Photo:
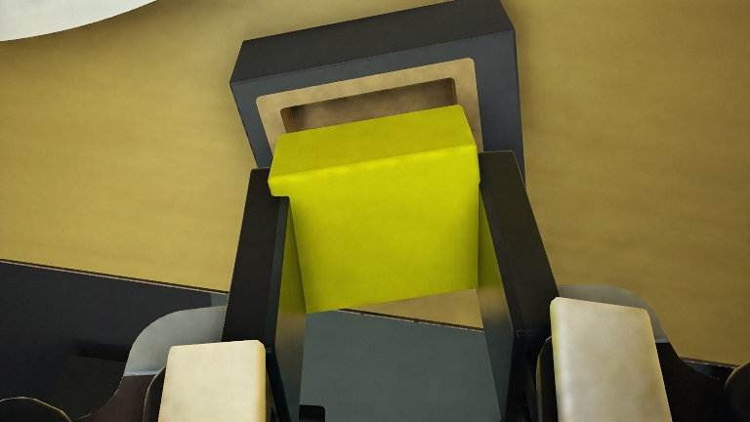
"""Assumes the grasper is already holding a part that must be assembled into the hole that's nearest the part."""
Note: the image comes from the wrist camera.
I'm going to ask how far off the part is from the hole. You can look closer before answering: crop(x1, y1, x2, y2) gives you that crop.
crop(260, 0, 570, 310)
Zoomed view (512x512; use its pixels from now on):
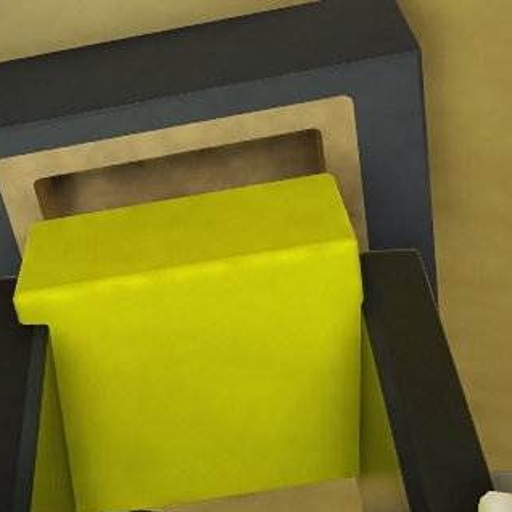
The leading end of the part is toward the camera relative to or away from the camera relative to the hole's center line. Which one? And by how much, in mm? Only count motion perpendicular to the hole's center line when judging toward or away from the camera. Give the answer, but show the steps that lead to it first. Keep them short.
Leading end at [200, 306], hole at [196, 257]
Gap along the axis ≈ 11.2 mm
Pushed straight in, it lands at [197, 253]
Its miss has a component of 3.9 px toward the camera
Scale that way ≈ 7.43 px/mm
Offset = 3.9 / 7.43 = 0.5 mm
Final answer: toward, 0.5 mm
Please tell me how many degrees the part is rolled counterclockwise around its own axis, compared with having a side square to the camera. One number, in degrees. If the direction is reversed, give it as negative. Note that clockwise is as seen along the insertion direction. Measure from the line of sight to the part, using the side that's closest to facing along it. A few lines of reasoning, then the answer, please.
Across its leading end, its midline runs from [57, 329] to [345, 282]
Square to the camera, that would run from [55, 316] to [346, 296]
So it's rolled about 6° counterclockwise
Final answer: +6
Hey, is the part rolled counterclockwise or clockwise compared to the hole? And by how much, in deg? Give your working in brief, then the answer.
Across its leading end, its midline runs from [57, 329] to [345, 282]
Matched to the hole, that would run from [58, 332] to [345, 280]
So it's rolled about 1° clockwise
Final answer: clockwise, 1°
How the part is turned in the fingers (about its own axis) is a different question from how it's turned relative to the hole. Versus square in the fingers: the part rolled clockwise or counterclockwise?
counterclockwise
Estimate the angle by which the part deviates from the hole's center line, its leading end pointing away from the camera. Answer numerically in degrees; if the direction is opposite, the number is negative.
+6
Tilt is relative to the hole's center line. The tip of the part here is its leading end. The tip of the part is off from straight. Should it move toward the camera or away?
toward
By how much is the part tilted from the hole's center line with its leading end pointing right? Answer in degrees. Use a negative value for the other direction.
0
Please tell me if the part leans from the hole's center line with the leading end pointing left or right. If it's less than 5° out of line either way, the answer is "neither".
neither
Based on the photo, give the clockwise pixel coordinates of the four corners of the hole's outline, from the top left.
[31, 179], [320, 126], [346, 327], [88, 370]
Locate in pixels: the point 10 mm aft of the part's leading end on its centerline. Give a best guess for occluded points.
[203, 352]
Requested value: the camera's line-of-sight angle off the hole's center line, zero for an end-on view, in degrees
31°
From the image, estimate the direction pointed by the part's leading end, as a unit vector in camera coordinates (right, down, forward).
[-0.02, -0.50, 0.87]
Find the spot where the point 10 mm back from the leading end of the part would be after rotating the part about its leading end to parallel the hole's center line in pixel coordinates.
[204, 361]
